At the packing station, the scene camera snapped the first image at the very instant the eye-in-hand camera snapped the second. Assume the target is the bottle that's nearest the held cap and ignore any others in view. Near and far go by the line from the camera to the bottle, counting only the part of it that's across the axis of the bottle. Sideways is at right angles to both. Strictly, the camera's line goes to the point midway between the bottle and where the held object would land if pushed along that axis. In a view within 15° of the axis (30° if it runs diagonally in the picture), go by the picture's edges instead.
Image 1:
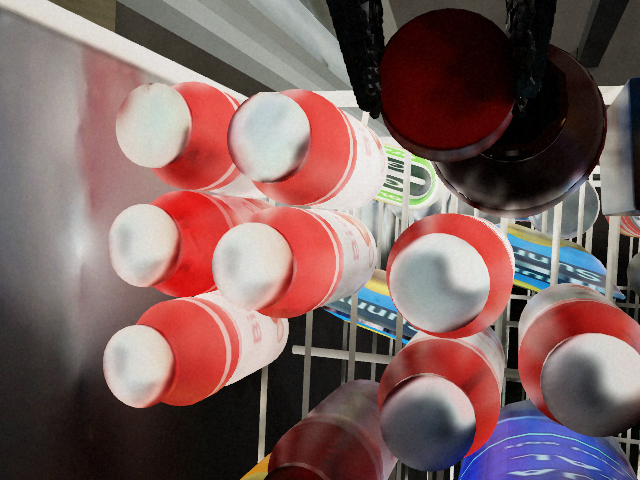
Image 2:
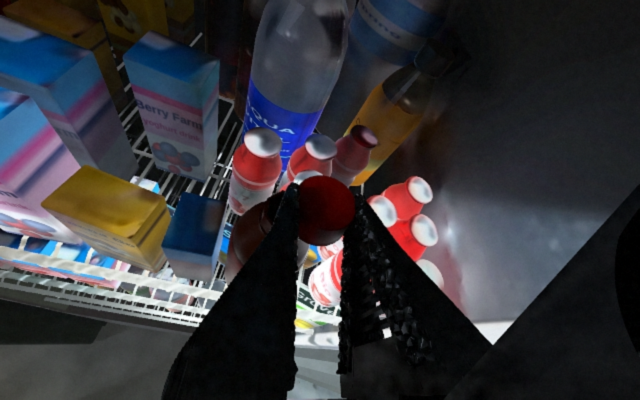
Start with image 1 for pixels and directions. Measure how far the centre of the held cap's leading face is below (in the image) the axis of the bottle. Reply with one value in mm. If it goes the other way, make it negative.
-1.5

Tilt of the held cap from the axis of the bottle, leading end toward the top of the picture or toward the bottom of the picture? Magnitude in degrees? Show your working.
Leading end at [446, 94]
10 mm back along its center line: [446, 85]
If it were straight, that would be at [441, 84]
The difference has a component of 1.1 px toward the bottom of the picture
At about 4.75 px/mm, that's 1.1 / 4.75 = 0.2 mm
Its upper end leans asin(0.2 / 10) = 1° that way, so its leading end points toward the top of the picture
=> Up, 1°

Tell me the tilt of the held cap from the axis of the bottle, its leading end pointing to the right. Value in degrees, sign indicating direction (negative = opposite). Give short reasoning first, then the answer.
Leading end at [446, 94]
10 mm back along its center line: [446, 85]
If it were straight, that would be at [441, 84]
The difference has a component of 4.1 px to the right
At about 4.8 px/mm, that's 4.1 / 4.8 = 0.9 mm
Its upper end leans asin(0.9 / 10) = 5° that way, so its leading end points to the left
=> -5
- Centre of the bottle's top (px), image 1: [511, 100]
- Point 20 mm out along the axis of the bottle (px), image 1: [510, 80]
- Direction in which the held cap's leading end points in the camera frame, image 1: [0.22, -0.04, 0.98]
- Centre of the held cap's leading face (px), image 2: [317, 216]
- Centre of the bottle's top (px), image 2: [288, 211]
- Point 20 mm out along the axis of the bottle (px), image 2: [300, 191]
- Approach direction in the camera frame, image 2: [-0.36, 0.47, 0.81]
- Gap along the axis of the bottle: 4.5 mm
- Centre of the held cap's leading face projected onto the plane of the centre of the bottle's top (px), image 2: [314, 220]
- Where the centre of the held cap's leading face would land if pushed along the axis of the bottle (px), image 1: [449, 97]
